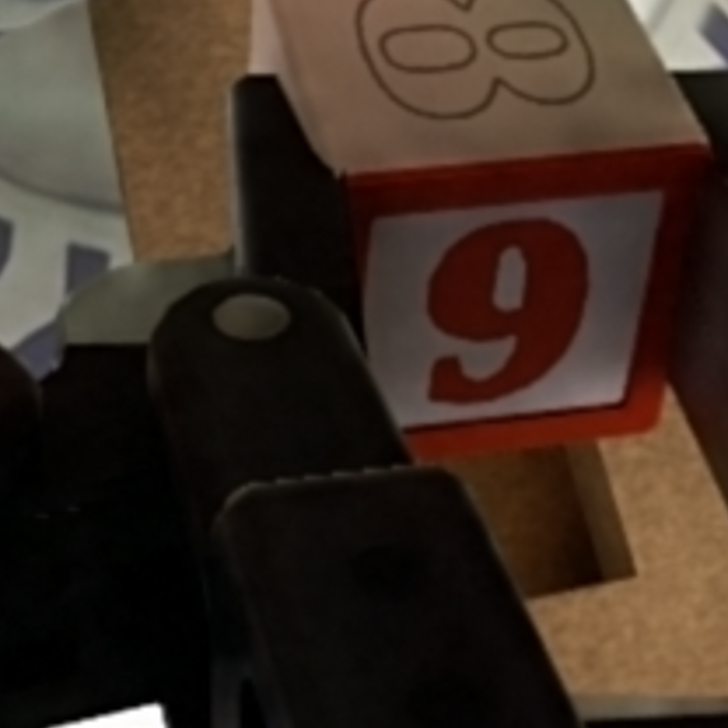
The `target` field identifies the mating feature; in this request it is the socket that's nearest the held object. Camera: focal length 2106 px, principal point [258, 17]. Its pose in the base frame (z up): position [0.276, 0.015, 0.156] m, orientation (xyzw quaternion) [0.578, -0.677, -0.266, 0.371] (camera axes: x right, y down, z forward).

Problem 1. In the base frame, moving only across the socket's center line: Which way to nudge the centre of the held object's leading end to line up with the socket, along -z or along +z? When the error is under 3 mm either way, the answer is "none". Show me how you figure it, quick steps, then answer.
Move right ≈ 0.2 mm, along [0.00, -0.96, 0.27]
Move farther from the camera ≈ -0.2 mm, along [0.00, -0.27, -0.96]
z: 0.2 × 0.27 + -0.2 × -0.96 = 0.2 mm
Final answer: none
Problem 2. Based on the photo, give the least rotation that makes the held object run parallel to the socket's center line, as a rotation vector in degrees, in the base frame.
[0, -17, 9]
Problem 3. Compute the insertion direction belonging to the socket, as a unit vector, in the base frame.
[-1.00, 0.00, 0.00]
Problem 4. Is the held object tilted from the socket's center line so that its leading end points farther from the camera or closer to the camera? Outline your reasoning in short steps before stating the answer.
If it were straight, the held object would be seen about 28° from end-on
It's seen about 47° from end-on
Its back end leans 47 - 28 = 19° farther from the camera, so its leading end points closer to the camera
Final answer: closer
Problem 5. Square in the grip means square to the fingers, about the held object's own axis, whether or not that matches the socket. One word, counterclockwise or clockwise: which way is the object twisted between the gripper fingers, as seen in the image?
counterclockwise
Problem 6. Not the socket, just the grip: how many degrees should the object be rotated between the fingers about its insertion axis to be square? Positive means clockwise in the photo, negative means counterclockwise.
8°
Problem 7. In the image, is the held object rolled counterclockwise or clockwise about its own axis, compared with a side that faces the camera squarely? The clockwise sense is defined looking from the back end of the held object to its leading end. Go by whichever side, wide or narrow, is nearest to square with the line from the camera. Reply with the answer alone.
counterclockwise
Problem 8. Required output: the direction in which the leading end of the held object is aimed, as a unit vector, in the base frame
[-0.94, 0.16, 0.29]
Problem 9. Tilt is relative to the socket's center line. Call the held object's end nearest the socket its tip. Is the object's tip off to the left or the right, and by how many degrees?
The left, 4°
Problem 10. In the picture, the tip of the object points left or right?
left
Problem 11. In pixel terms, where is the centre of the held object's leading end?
[438, 323]
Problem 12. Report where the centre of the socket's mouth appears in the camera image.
[437, 454]
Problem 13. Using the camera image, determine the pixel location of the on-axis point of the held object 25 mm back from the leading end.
[468, 86]
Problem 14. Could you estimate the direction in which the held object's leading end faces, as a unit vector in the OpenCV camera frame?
[-0.04, 0.81, 0.58]
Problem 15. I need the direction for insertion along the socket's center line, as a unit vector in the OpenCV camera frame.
[0.06, 0.59, 0.81]
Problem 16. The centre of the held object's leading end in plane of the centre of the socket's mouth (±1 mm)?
no
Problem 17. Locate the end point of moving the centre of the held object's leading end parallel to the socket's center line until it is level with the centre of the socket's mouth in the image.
[434, 453]
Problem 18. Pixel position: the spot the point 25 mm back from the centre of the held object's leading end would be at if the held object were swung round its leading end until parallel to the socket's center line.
[442, 165]
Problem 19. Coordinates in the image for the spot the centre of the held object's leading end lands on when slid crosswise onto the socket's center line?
[440, 325]
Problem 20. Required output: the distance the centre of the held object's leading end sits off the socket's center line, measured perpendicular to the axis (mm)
0.3 mm
